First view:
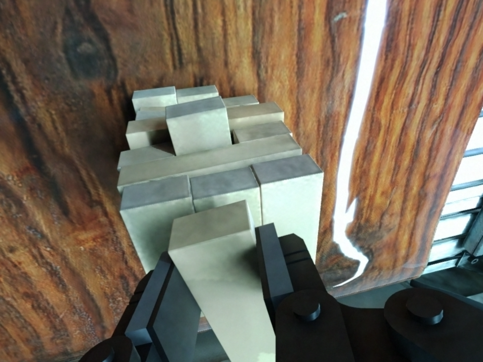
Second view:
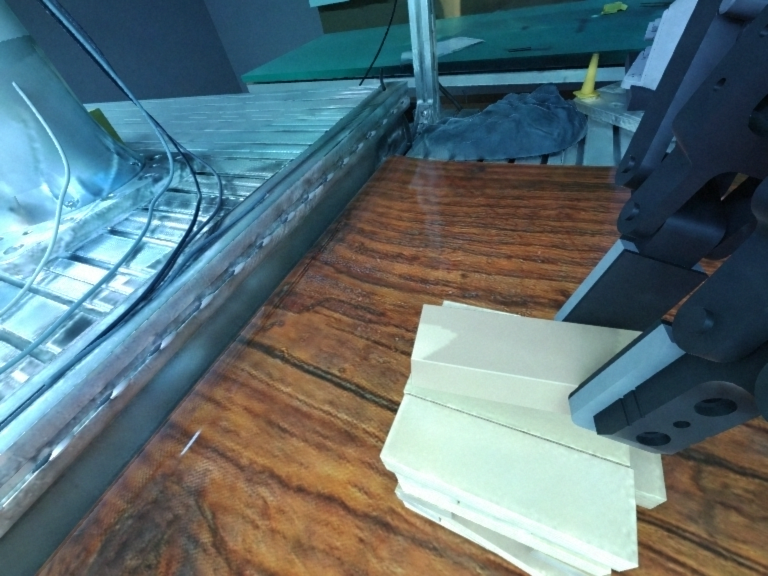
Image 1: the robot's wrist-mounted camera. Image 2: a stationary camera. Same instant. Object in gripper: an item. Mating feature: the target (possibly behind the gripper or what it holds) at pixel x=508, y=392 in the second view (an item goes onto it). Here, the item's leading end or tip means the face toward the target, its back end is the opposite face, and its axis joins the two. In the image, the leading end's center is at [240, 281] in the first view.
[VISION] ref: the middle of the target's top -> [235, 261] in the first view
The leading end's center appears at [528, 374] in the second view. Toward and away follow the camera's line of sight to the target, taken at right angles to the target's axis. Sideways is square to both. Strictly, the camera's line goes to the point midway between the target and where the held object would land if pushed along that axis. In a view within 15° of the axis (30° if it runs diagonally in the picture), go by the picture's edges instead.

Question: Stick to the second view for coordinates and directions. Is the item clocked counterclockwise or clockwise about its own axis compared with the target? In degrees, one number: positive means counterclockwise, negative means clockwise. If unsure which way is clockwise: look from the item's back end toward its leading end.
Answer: +10

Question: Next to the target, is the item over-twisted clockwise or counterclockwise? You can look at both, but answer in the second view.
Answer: counterclockwise

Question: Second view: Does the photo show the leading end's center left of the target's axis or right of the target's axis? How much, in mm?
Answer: Right, 4.6 mm

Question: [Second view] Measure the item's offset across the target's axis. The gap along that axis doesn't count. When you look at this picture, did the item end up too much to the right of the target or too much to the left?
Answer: right

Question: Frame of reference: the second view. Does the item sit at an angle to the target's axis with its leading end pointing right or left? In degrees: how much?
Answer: Left, 3 degrees

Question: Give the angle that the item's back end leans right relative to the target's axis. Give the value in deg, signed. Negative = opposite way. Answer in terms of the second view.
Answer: +3

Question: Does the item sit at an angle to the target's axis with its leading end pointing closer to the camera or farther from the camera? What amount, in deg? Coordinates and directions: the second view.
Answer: Closer, 7 degrees

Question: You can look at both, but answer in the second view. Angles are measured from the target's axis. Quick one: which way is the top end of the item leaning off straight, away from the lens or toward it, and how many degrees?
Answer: Away from the lens, 7°
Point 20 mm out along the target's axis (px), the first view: [246, 301]
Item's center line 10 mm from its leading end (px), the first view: [242, 304]
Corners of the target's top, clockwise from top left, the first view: [191, 200], [260, 186], [267, 303], [217, 315]
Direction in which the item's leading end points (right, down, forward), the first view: [-0.08, -0.53, 0.85]
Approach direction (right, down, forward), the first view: [-0.21, -0.56, 0.80]
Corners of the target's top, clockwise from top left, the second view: [423, 339], [629, 392], [632, 468], [402, 391]
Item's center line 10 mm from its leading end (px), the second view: [535, 356]
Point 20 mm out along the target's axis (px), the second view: [514, 363]
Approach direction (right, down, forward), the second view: [0.17, 0.69, 0.71]
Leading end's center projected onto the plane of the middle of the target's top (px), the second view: [522, 394]
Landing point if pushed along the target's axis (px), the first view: [233, 254]
